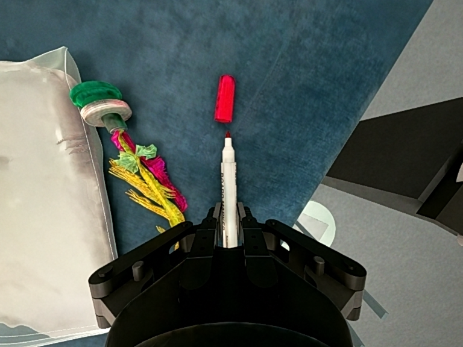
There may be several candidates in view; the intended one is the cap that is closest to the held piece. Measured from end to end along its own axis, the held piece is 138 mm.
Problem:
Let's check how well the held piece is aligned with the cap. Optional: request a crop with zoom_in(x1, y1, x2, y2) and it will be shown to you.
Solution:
zoom_in(190, 100, 290, 200)
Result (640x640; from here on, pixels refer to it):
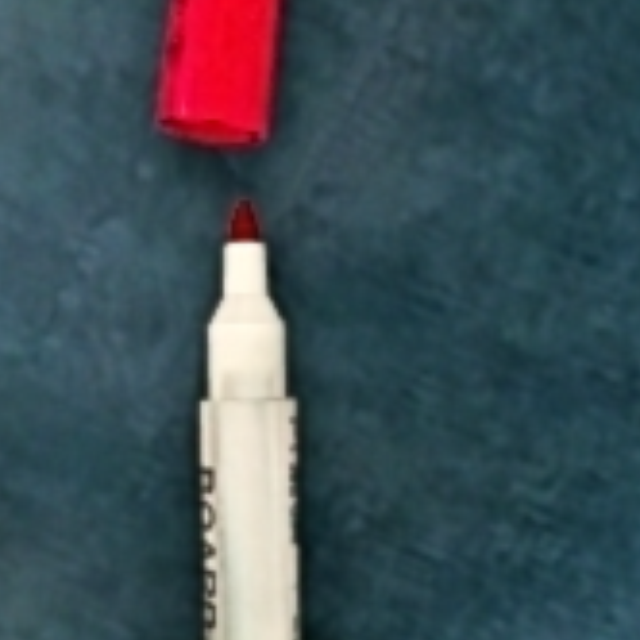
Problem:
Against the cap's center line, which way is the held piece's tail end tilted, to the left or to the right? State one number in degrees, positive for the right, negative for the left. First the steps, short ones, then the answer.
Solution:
Leading end at [243, 200]
50 mm back along its center line: [250, 508]
If it were straight, that would be at [208, 502]
The difference has a component of 41.0 px to the right
At about 5.94 px/mm, that's 41.0 / 5.94 = 6.9 mm
Its tail end leans asin(6.9 / 50) = 8° that way, so its leading end points to the left
Answer: 8
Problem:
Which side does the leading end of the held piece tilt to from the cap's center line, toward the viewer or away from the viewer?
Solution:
Away
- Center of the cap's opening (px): [211, 132]
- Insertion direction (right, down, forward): [0.12, -0.98, -0.15]
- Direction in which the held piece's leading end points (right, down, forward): [-0.02, -1.00, -0.09]
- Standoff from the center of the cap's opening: 9.3 mm
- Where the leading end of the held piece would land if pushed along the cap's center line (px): [250, 141]
